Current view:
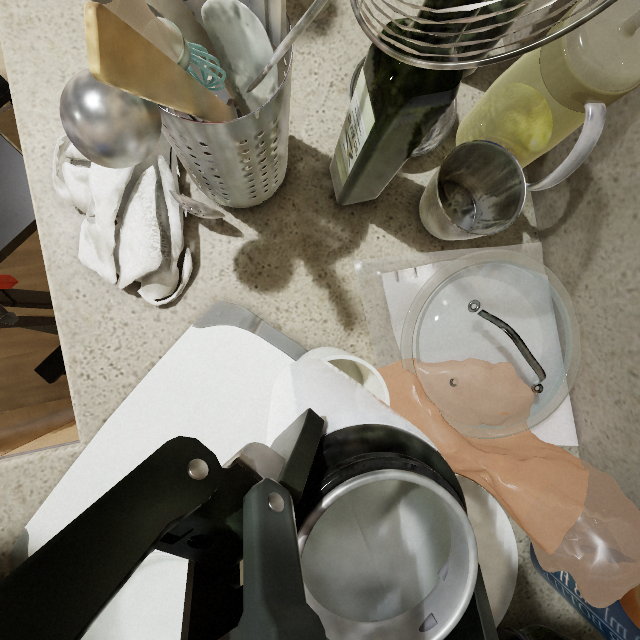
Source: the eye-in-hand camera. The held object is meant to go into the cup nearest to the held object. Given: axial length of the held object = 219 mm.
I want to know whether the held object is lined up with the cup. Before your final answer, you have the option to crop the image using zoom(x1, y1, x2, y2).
zoom(180, 290, 450, 560)
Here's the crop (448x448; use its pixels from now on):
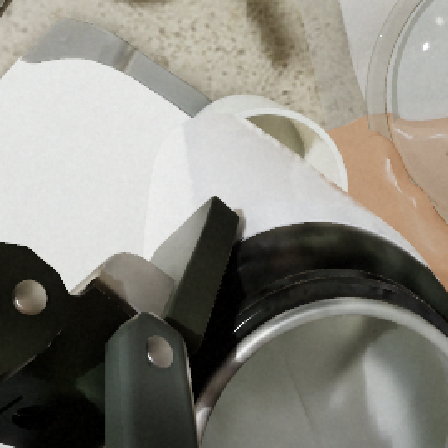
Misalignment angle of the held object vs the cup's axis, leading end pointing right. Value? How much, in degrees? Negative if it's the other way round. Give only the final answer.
-1
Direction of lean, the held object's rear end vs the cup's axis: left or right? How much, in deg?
1 degree right
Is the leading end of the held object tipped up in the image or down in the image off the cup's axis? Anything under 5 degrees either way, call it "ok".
ok
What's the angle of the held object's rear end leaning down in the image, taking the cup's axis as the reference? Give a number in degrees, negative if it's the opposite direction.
0
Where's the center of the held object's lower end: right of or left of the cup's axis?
Left
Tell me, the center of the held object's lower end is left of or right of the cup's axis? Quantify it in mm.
28.6 mm left
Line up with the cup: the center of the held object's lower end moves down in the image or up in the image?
Down
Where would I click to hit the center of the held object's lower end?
(216, 176)
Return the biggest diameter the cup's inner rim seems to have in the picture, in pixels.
156
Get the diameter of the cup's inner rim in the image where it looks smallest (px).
149
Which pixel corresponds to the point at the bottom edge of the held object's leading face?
(216, 240)
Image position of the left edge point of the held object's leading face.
(152, 178)
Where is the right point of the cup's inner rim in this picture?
(342, 189)
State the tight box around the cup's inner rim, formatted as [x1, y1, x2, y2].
[190, 116, 341, 268]
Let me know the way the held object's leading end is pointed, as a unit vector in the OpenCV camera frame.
[-0.13, 0.00, 0.99]
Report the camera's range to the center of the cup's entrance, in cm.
33.0 cm
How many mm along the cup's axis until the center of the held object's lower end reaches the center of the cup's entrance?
Unclear at this size: about 0 to 12 mm. A closer look would settle it.
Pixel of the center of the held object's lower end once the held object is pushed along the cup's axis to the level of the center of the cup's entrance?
(216, 175)
